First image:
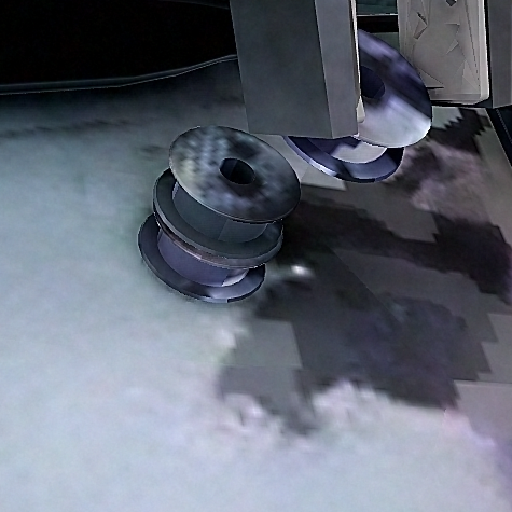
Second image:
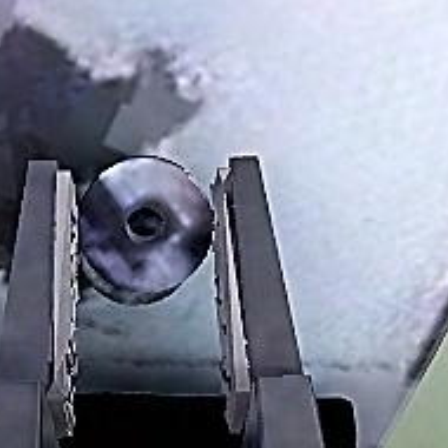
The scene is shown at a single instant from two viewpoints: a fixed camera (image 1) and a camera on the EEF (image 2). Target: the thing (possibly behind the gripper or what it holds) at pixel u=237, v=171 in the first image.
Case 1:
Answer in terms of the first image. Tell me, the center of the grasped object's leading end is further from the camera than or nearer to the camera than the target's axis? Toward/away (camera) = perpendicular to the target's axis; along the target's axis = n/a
nearer

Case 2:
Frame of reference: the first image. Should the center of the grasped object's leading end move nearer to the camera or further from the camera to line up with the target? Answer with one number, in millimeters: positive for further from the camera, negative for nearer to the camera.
10.0

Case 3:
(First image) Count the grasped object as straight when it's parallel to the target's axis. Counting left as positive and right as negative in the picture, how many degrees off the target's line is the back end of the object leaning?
-7°

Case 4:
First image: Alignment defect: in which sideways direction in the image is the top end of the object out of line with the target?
Right

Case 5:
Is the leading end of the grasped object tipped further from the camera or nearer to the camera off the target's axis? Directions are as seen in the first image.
further

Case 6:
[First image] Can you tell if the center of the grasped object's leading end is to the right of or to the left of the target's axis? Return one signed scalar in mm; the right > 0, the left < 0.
9.9
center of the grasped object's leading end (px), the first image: x=335, y=122
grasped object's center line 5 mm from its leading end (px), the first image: x=352, y=100
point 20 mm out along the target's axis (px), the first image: x=282, y=74
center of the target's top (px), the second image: x=135, y=254
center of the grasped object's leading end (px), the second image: x=144, y=219
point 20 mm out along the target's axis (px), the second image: x=135, y=289
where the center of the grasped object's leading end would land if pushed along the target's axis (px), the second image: x=144, y=185
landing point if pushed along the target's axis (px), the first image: x=277, y=235

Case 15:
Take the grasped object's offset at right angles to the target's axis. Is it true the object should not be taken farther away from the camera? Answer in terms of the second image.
No

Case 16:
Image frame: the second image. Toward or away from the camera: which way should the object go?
Away from the camera
